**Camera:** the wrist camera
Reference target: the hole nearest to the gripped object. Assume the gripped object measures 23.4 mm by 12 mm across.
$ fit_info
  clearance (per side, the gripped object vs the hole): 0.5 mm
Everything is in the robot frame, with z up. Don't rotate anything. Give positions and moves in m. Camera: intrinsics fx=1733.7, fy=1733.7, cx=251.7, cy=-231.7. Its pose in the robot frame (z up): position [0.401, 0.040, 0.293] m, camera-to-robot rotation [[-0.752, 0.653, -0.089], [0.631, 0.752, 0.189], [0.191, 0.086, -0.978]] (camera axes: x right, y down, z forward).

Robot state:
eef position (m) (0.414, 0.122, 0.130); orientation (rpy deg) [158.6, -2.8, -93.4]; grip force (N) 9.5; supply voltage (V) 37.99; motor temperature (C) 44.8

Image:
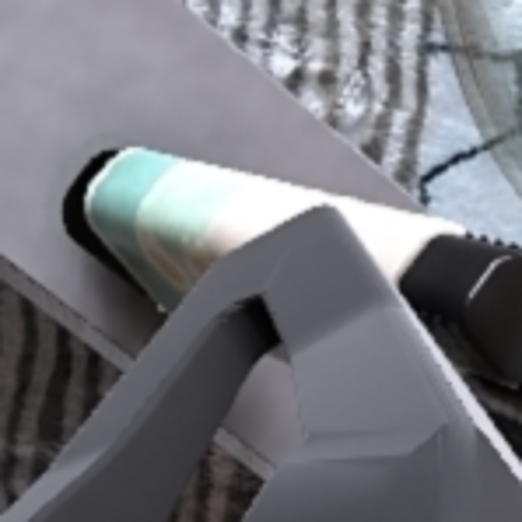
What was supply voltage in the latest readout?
37.99 V

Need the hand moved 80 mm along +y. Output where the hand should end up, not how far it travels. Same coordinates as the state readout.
(0.414, 0.202, 0.130)
